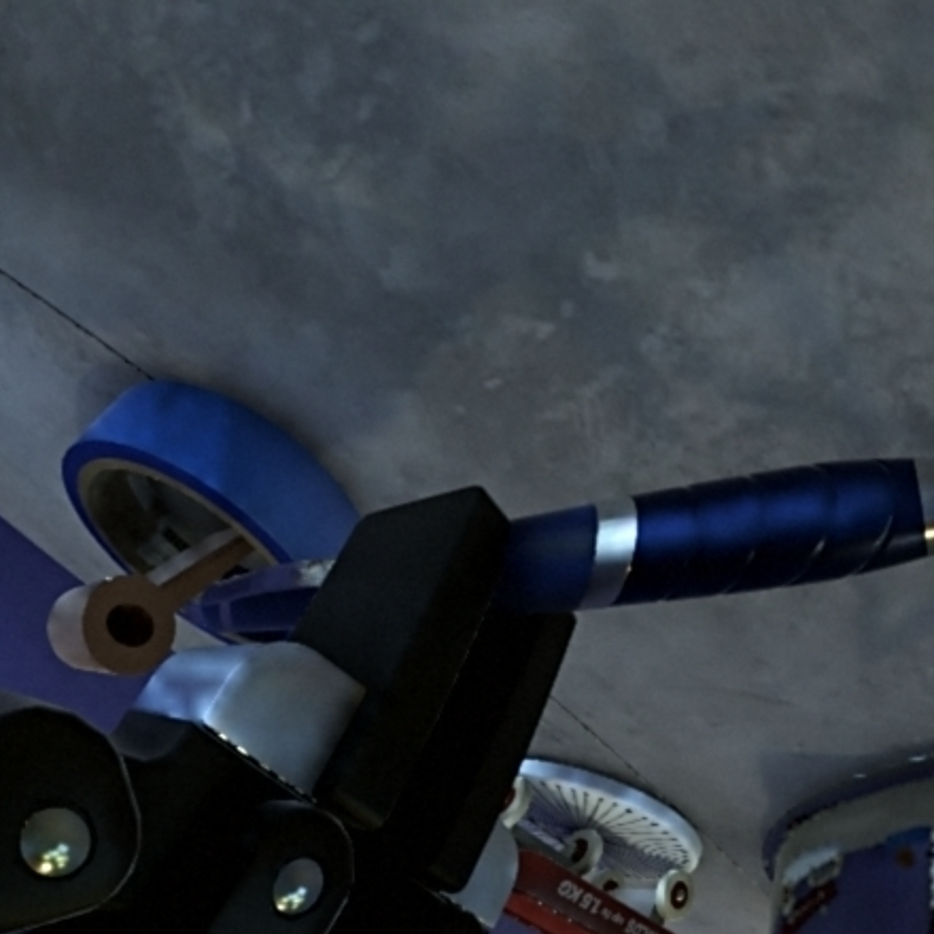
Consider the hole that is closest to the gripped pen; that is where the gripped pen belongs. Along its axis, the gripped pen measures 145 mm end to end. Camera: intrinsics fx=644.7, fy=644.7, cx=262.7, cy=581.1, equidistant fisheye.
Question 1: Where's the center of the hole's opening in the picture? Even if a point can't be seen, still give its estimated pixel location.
(130, 625)

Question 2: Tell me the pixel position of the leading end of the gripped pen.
(194, 611)

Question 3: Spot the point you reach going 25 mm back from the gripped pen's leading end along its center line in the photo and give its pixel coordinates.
(252, 603)

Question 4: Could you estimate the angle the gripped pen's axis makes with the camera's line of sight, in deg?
26

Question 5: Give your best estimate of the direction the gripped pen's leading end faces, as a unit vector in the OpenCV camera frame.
[-0.53, 0.10, 0.84]

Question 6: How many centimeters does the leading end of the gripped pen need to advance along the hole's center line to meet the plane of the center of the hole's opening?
2.89 cm

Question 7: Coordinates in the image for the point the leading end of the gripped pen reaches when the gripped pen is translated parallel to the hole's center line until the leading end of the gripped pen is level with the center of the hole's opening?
(146, 616)

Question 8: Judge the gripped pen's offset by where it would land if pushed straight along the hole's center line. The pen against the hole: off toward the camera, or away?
away

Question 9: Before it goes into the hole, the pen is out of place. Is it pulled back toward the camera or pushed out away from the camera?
Pushed out

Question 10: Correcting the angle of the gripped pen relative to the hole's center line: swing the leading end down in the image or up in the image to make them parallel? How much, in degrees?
1° up

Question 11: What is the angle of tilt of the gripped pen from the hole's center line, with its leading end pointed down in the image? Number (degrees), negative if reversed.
1

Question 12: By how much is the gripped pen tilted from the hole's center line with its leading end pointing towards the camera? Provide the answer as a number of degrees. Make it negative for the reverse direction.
0
